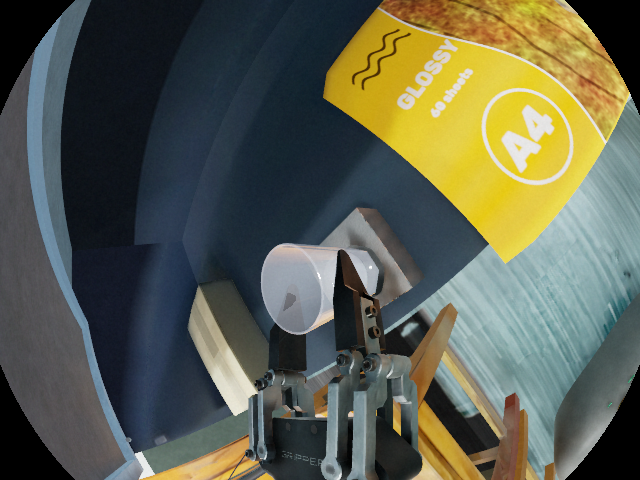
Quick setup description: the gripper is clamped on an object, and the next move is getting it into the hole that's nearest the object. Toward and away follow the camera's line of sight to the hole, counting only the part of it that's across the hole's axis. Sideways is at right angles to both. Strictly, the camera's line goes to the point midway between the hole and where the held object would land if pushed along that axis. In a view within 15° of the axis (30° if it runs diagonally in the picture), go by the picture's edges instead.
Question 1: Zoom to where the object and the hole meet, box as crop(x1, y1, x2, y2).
crop(270, 180, 430, 340)
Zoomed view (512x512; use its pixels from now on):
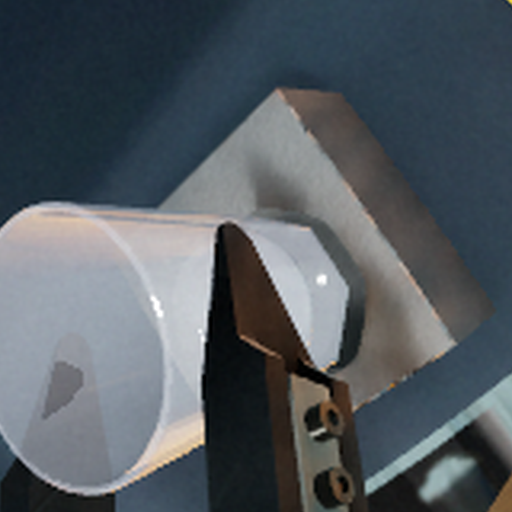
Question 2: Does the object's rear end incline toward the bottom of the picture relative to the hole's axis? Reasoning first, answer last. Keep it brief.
Leading end at (274, 303)
50 mm back along its center line: (134, 335)
If it were straight, that would be at (138, 352)
The difference has a component of 16.8 px toward the top of the picture
At about 5.27 px/mm, that's 16.8 / 5.27 = 3.2 mm
Its rear end leans asin(3.2 / 50) = 4° that way, so its leading end points toward the bottom of the picture
Final answer: No
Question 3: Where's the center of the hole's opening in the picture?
(281, 301)
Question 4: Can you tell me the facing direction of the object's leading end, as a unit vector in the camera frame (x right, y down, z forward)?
[0.65, -0.01, 0.76]
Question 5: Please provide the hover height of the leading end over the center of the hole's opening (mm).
3.5
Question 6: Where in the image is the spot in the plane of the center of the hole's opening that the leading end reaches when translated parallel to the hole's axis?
(282, 300)
